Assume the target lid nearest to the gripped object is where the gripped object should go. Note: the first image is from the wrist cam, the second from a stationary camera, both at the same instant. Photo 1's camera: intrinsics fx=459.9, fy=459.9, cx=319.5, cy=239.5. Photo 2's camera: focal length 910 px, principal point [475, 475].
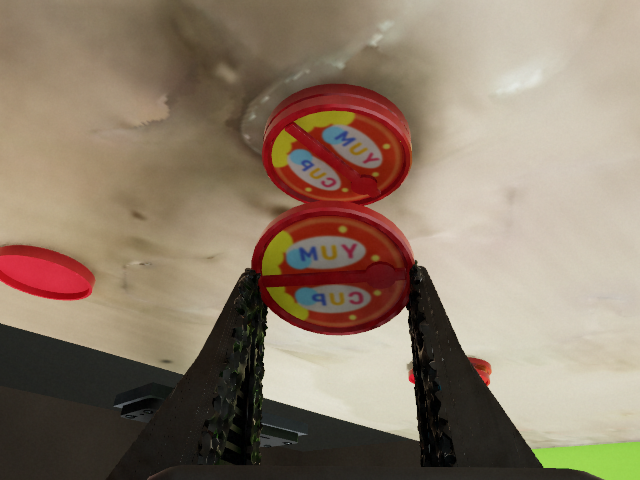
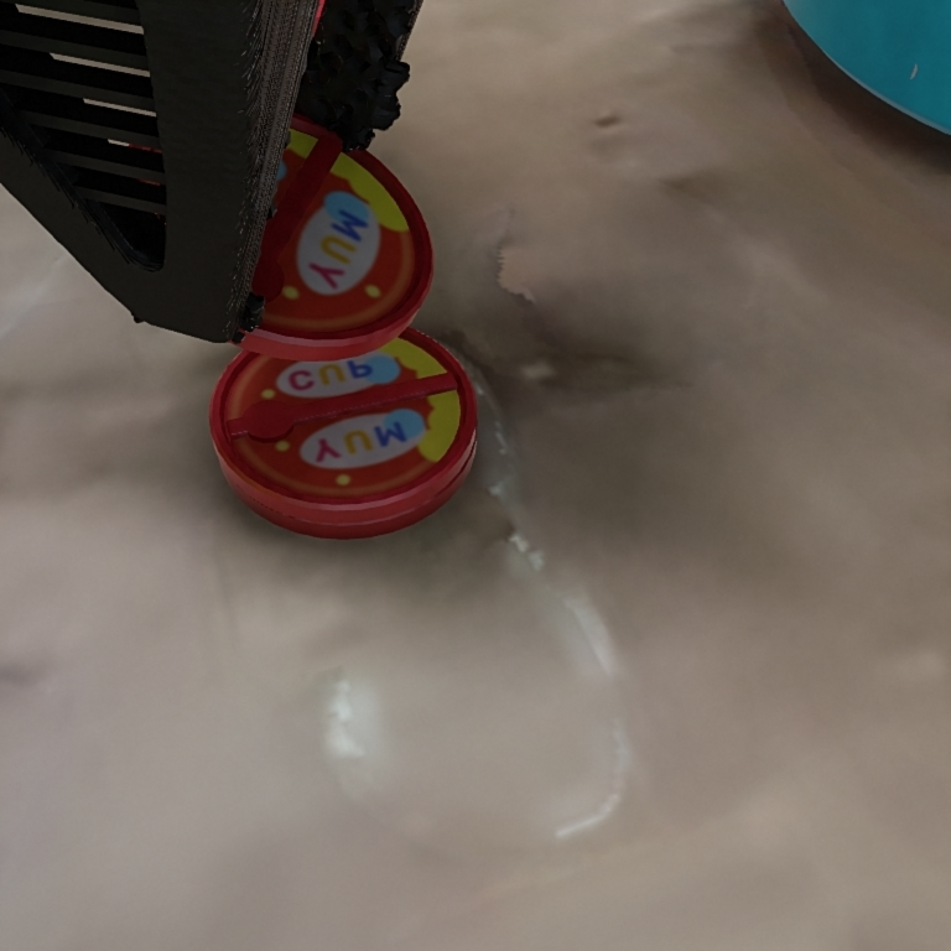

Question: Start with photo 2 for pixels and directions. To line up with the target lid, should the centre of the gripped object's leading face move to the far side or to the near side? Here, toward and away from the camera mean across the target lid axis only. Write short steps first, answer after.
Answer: Photo 2: leading end at [280, 233], target lid at [344, 401]
Photo 1: leading end at [333, 270], target lid at [336, 164]
Let g be the gap along the axis, d the offset away from photo 2's camera, and s the offset to the right in photo 2
s ≈ -8.3 mm
In photo 2 it looks 27.3 mm out along the axis: 0.69 g + 0.72 d + 0.03 s = 27.3
In photo 1 it looks 0.5 mm across the axis (right is positive): -0.84 d - 0.54 s = 0.5
Solving: g = 35.0 mm, d = 4.7 mm
=> near side
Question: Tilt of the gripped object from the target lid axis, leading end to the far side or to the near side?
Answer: far side
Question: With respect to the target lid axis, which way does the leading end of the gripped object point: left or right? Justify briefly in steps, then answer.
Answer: Leading end at [280, 233]
10 mm back along its center line: [297, 187]
If it were straight, that would be at [274, 178]
The difference has a component of 21.9 px right
At about 6.72 px/mm, that's 21.9 / 6.72 = 3.3 mm
Its rear end leans asin(3.3 / 10) = 19° that way, so its leading end points left
=> left
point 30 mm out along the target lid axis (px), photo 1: [333, 240]
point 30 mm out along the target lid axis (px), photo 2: [337, 274]
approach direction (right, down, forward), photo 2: [-0.07, 0.63, 0.78]
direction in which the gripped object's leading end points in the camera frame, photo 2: [-0.41, 0.49, 0.77]
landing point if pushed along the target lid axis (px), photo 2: [298, 387]
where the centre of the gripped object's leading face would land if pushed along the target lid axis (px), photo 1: [337, 183]
